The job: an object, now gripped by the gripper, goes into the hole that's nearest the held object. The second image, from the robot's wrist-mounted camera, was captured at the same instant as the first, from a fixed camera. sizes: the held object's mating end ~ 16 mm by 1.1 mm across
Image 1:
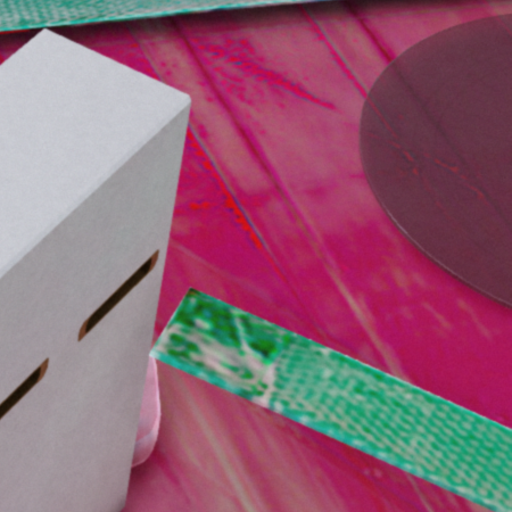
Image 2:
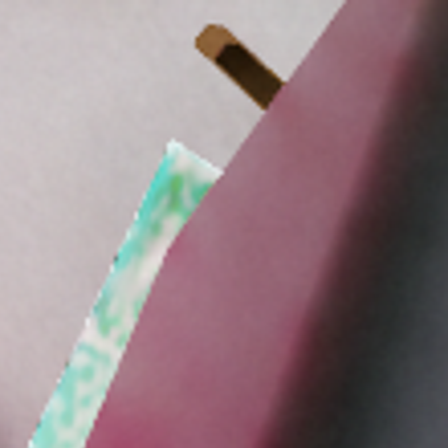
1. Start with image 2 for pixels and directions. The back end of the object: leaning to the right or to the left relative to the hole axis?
right
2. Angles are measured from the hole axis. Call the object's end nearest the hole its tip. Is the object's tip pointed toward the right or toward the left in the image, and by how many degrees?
Toward the left, 9°
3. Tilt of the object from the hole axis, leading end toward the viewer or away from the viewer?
toward
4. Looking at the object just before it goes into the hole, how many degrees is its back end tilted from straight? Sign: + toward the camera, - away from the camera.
-9°
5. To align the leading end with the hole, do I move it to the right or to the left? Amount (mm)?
0.0 mm
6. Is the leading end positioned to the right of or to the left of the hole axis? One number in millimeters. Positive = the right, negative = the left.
0.0
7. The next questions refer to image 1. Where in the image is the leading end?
[169, 320]
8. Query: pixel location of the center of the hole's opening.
[119, 294]
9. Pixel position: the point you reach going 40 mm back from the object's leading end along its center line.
[424, 442]
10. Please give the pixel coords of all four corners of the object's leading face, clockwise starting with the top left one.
[190, 286], [188, 291], [148, 355], [150, 351]
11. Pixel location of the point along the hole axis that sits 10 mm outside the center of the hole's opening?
[177, 324]
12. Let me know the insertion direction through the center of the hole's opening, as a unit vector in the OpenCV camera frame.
[-0.81, -0.44, 0.38]
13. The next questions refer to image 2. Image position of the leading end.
[250, 195]
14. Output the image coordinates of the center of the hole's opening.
[302, 122]
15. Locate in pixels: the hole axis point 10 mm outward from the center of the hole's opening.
[242, 206]
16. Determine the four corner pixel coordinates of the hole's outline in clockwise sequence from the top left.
[229, 35], [392, 186], [372, 206], [211, 58]
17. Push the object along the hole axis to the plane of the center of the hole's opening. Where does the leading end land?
[302, 122]
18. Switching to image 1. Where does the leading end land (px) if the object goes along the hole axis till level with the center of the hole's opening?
[119, 294]
